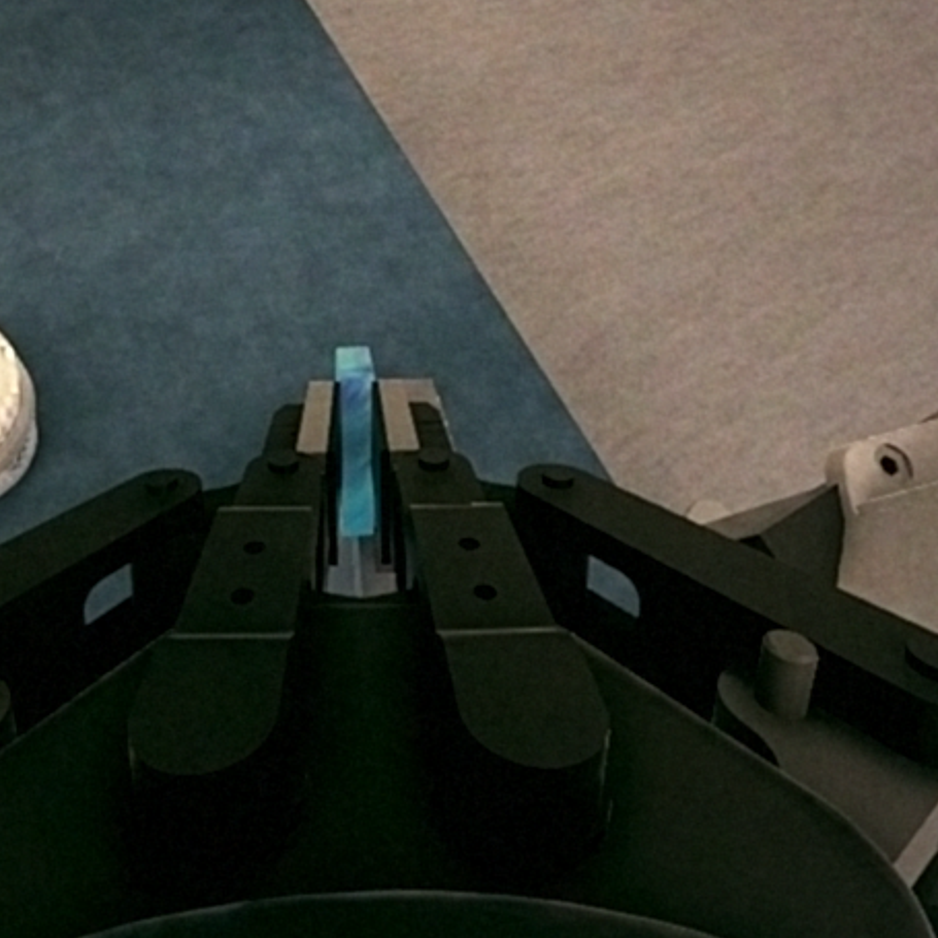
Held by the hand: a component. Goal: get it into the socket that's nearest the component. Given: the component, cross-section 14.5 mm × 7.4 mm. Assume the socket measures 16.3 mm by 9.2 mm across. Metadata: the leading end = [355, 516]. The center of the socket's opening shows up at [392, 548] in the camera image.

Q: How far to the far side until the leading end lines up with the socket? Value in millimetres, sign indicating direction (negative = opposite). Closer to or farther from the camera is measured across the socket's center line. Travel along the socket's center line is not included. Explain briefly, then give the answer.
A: Leading end at [355, 516], socket at [392, 548]
Gap along the axis ≈ 4.2 mm
Pushed straight in, it lands at [355, 530]
Its miss has a component of 17.7 px to the far side
Scale that way ≈ 2.8 px/mm
Offset = 17.7 / 2.8 = 6.3 mm
So: -6.3
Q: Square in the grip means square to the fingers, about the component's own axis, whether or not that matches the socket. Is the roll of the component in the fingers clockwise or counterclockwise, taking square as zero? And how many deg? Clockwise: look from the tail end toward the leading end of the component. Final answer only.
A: Counterclockwise, 4°
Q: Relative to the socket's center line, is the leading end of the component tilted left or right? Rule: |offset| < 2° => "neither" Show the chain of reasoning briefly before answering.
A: Leading end at [355, 516]
30 mm back along its center line: [354, 408]
If it were straight, that would be at [353, 409]
The difference has a component of 0.8 px right
At about 4.45 px/mm, that's 0.8 / 4.45 = 0.2 mm
Its tail end leans asin(0.2 / 30) = 0° that way
So: neither
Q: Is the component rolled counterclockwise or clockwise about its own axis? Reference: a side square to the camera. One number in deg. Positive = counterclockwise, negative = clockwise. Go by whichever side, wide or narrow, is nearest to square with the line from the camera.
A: 4
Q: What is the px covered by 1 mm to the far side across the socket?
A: 2.9
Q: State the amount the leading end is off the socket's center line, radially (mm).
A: 10.9 mm
